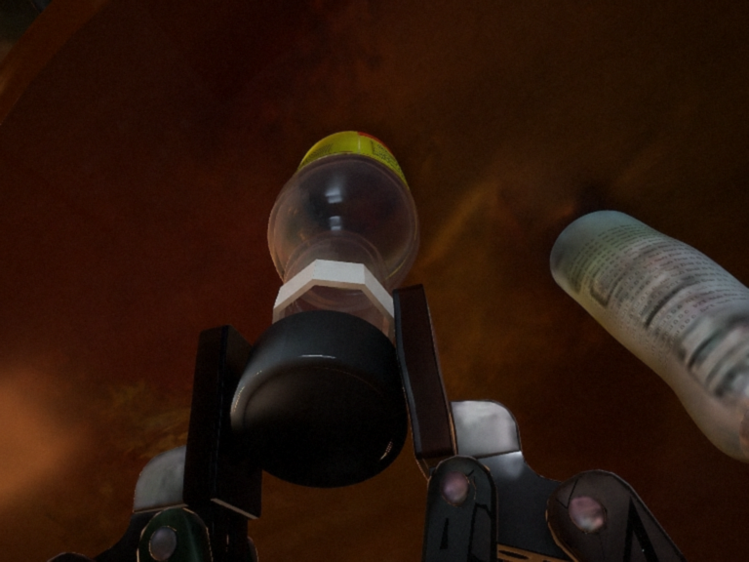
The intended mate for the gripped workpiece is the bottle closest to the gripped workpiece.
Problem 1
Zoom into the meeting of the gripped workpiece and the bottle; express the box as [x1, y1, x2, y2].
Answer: [160, 200, 470, 510]
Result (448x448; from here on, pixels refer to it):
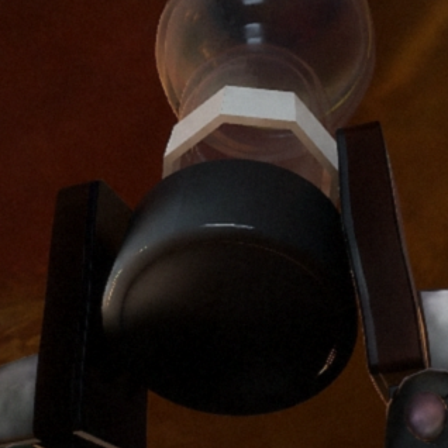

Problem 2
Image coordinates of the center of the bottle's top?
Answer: (248, 199)

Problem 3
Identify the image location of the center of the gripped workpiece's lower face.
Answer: (239, 250)

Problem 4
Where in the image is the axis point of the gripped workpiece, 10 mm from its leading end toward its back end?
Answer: (234, 294)

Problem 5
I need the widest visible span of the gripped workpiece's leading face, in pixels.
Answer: 225

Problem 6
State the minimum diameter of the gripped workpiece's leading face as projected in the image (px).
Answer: 176

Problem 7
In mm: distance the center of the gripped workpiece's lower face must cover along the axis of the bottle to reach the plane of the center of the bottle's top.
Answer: 5 mm

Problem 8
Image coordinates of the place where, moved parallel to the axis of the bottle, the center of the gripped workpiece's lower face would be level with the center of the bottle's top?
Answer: (240, 236)

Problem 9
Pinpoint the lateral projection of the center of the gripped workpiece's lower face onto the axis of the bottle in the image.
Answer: (247, 213)

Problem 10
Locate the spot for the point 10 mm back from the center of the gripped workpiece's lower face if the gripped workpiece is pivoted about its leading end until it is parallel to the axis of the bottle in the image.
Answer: (235, 286)

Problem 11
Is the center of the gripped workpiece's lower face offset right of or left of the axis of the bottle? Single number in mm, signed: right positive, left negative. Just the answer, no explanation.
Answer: -1

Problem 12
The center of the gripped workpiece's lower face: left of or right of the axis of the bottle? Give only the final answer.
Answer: left

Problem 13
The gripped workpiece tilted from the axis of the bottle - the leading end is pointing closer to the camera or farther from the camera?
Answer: closer

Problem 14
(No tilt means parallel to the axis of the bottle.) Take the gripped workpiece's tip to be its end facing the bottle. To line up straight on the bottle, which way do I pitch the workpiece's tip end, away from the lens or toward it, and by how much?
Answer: Away from the lens, 8°

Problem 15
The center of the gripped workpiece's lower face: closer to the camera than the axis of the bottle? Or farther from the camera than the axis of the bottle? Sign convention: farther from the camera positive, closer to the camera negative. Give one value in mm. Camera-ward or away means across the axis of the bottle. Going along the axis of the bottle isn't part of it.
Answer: 7

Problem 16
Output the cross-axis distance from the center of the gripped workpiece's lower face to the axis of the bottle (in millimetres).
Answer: 7
